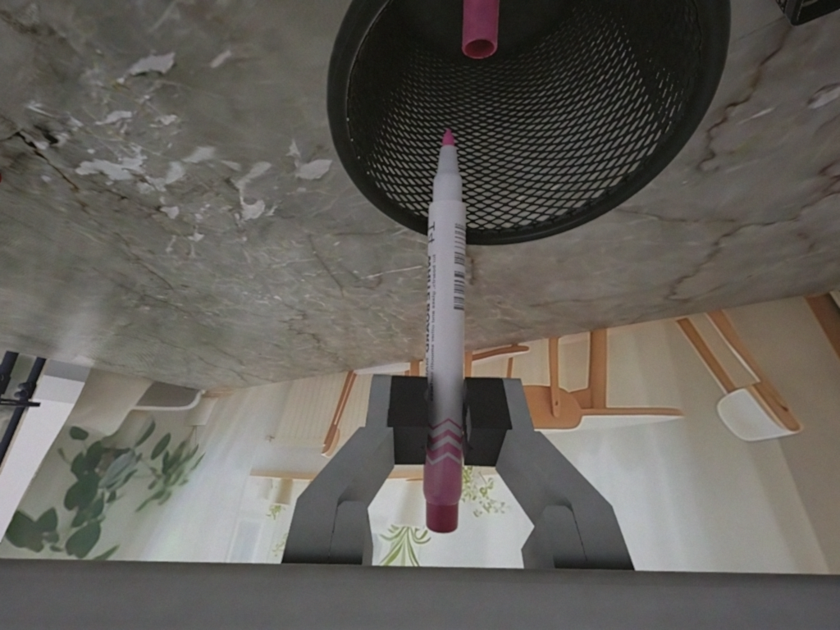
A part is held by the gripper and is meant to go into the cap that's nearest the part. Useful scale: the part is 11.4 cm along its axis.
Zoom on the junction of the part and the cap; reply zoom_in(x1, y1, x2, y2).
zoom_in(300, 0, 630, 330)
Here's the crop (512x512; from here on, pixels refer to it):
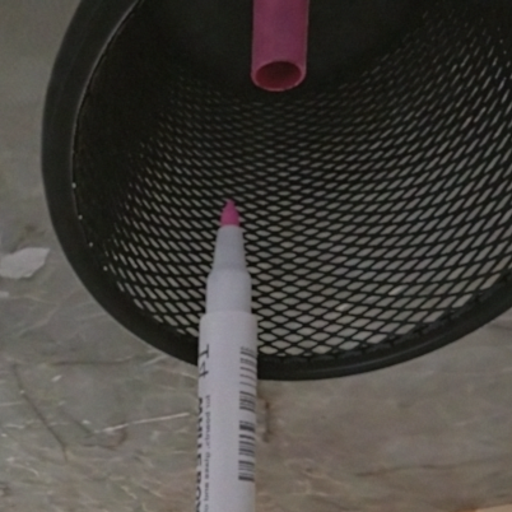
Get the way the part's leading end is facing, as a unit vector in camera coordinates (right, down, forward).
[0.02, -0.99, 0.11]
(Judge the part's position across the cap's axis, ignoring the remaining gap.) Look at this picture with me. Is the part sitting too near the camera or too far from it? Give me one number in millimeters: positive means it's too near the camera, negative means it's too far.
+8 mm
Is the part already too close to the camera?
Yes
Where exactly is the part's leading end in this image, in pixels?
[230, 201]
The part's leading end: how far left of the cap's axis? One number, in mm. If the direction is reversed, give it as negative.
8
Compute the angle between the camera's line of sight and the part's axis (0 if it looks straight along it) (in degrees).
58°
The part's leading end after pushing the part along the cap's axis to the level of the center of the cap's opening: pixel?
[235, 51]
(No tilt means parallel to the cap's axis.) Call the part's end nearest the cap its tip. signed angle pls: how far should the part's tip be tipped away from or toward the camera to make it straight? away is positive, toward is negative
-11°
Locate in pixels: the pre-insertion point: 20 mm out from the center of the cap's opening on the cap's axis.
[273, 178]
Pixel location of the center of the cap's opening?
[278, 75]
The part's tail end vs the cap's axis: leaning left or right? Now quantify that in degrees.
right, 1°
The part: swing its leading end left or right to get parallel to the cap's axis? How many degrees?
right, 1°
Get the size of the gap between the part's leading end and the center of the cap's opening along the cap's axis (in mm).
28 mm
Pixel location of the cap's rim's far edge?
[276, 88]
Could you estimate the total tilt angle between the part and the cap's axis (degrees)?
12°
